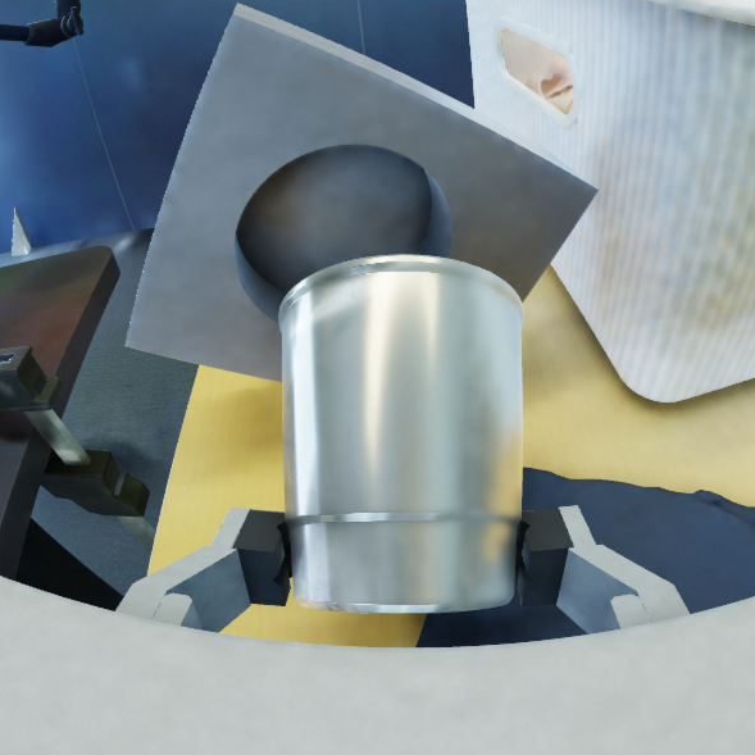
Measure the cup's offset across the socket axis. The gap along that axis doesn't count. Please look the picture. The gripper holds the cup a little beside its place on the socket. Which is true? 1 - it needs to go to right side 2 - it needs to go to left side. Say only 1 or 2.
2

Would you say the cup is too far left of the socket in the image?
No

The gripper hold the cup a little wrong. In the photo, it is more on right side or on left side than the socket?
Right side

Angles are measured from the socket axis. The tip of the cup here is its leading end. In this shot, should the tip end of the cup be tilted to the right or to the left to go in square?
It should be tilted to the left.

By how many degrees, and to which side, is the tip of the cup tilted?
18° to the right

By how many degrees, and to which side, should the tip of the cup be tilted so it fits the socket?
18° to the left

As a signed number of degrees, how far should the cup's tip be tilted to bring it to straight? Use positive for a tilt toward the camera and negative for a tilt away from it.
-18°

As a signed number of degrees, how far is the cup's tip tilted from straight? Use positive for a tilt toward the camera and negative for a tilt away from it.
+18°

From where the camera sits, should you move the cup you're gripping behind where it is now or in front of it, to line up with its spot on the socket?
In front
